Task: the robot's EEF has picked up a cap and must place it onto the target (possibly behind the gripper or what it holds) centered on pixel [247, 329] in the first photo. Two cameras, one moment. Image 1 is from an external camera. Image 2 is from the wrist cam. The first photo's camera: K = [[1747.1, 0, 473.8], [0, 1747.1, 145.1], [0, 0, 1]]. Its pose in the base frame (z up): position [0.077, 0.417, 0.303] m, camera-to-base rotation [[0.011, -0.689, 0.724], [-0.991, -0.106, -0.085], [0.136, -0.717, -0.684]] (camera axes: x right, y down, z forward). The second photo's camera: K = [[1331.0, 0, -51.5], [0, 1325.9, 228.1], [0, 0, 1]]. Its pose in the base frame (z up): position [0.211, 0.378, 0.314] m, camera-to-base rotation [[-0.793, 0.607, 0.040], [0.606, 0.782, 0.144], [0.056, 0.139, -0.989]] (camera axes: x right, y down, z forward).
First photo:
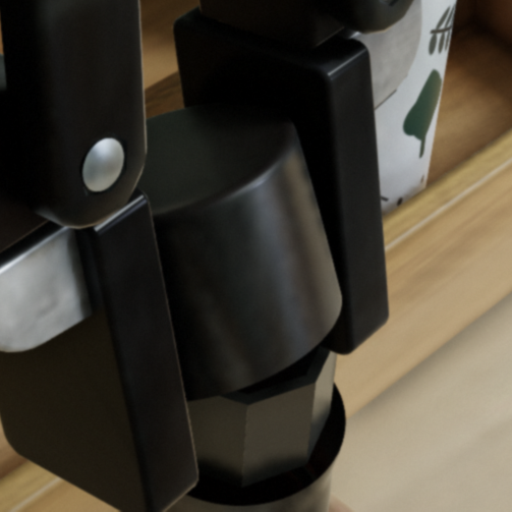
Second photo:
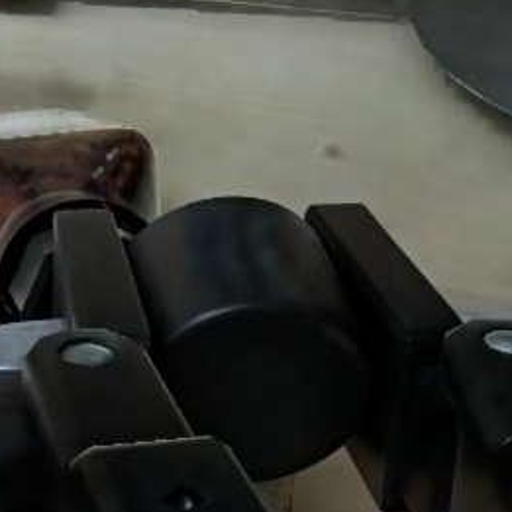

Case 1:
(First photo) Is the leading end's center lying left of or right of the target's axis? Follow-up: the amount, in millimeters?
left, 2.7 mm
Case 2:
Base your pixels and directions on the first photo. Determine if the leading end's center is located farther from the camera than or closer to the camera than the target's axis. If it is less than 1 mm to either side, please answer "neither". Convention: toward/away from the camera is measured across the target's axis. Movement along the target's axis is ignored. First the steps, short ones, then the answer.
The first photo: leading end at (222,329), target at (247,329)
The second photo: leading end at (218,285), target at (103,312)
Let g be the gap along the axis, d the offset away from the first photo's camera, and s the offset to the right in the first photo
s ≈ -2.7 mm
In the first photo it looks -0.1 mm out along the axis: 0.64 g + 0.77 d + 0.01 s = -0.1
In the second photo it looks 12.5 mm across the axis (right is positive): -1.0 d - 0.01 s = 12.5
Solving: g = 14.9 mm, d = -12.5 mm
Answer: closer
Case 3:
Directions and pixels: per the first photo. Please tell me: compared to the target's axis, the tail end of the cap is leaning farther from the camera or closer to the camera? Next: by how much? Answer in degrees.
farther, 20 degrees
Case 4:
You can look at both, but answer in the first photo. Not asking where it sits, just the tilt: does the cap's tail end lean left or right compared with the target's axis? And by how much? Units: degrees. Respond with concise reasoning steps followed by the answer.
Leading end at (222,329)
20 mm back along its center line: (164,162)
If it were straight, that would be at (229,196)
The difference has a component of 69.8 px left
At about 10.29 px/mm, that's 69.8 / 10.29 = 6.8 mm
Its tail end leans asin(6.8 / 20) = 20° that way, so its leading end points right
Answer: left, 20 degrees
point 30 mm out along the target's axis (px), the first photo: (260,143)
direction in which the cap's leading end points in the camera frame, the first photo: [0.23, 0.88, 0.42]
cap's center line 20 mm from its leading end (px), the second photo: (253,400)
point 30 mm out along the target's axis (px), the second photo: (150,367)
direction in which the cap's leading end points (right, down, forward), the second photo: [-0.03, -0.59, 0.81]
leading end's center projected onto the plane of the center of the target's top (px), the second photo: (189,265)
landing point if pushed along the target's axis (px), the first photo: (217,415)
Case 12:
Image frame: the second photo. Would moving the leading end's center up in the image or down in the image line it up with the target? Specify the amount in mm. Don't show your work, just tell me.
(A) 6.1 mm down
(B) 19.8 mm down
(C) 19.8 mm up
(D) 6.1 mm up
A
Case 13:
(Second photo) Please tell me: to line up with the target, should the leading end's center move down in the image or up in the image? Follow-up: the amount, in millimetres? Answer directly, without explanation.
down, 6.1 mm
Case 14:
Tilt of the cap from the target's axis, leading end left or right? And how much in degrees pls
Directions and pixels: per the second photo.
right, 1 degree
